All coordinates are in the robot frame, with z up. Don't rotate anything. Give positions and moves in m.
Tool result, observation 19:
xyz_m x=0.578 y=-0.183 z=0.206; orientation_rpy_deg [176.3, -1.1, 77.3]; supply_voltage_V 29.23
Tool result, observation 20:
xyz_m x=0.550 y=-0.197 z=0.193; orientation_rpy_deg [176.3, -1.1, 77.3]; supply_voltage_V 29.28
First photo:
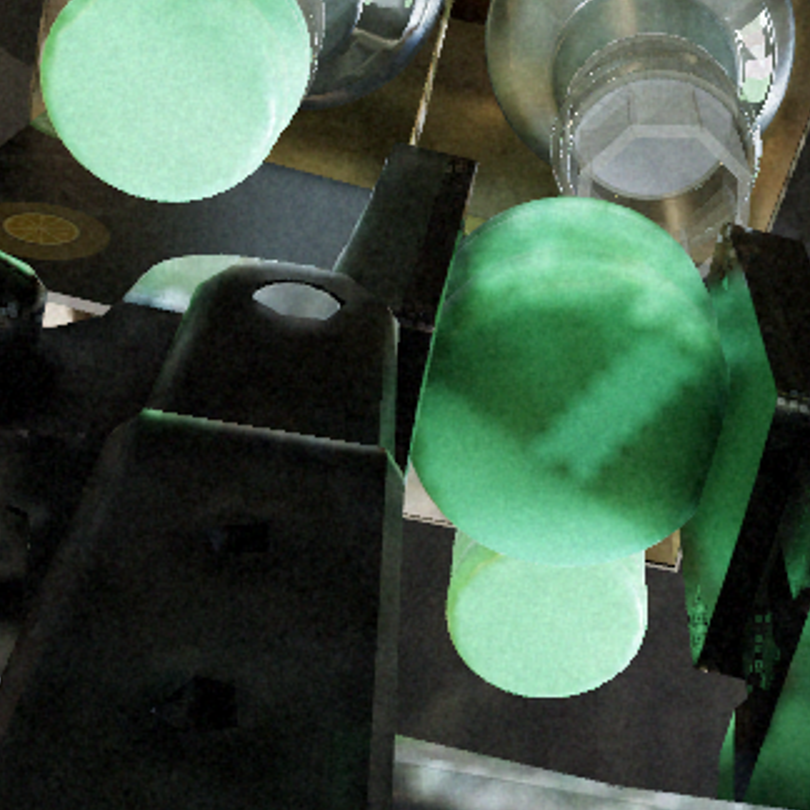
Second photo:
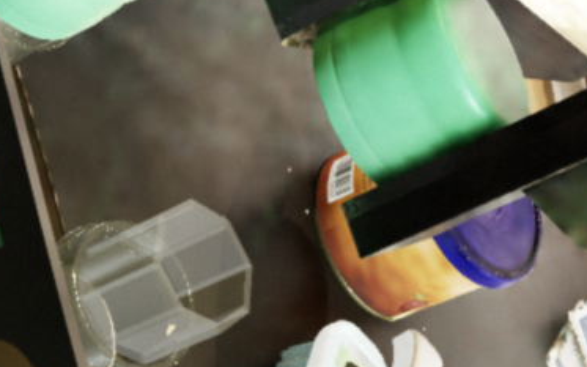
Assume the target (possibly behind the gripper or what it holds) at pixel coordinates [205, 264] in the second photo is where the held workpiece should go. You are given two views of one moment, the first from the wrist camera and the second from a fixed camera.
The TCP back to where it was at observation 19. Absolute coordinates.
x=0.578 y=-0.183 z=0.206
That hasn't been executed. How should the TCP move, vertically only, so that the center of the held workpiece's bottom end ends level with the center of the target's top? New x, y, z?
x=0.550 y=-0.197 z=0.159
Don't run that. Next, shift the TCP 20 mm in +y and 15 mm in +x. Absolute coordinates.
x=0.565 y=-0.177 z=0.193
